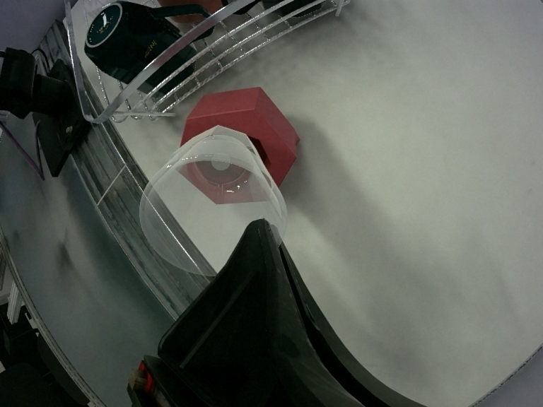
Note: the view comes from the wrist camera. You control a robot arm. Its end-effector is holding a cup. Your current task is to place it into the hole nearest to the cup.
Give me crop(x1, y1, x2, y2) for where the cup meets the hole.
crop(90, 50, 330, 290)
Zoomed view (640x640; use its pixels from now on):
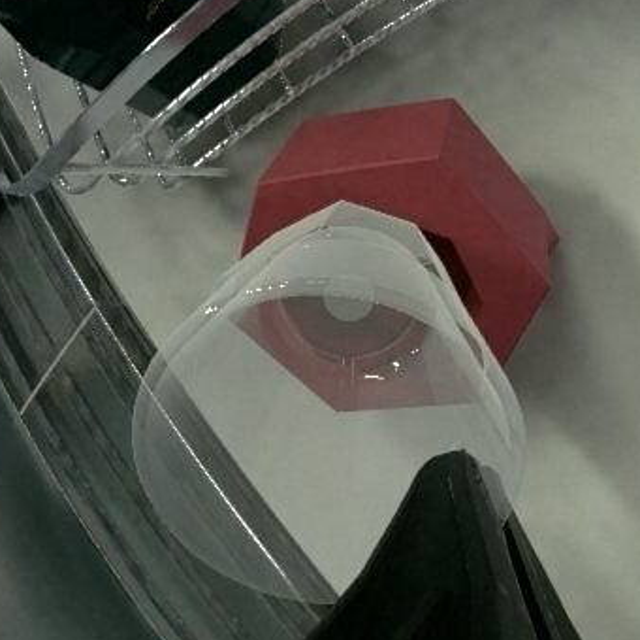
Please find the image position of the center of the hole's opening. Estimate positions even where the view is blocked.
(378, 302)
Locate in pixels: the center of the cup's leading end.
(349, 293)
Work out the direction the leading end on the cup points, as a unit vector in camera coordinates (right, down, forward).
[-0.11, -0.54, 0.83]
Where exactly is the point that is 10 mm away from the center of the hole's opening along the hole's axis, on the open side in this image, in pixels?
(372, 325)
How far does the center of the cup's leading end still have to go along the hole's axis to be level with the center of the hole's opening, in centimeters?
1.1 cm
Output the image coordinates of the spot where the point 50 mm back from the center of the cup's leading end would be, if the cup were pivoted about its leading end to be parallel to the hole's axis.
(303, 439)
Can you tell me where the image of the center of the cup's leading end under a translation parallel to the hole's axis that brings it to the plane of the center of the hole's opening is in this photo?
(357, 270)
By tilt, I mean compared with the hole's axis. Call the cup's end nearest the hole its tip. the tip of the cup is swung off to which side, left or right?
left
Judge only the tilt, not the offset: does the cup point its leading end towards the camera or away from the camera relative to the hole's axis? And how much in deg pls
away, 13°
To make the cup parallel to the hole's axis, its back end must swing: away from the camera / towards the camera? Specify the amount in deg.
away, 13°
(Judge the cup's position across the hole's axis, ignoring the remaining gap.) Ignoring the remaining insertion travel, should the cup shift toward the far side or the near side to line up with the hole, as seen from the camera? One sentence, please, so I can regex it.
It should shift toward the far side.
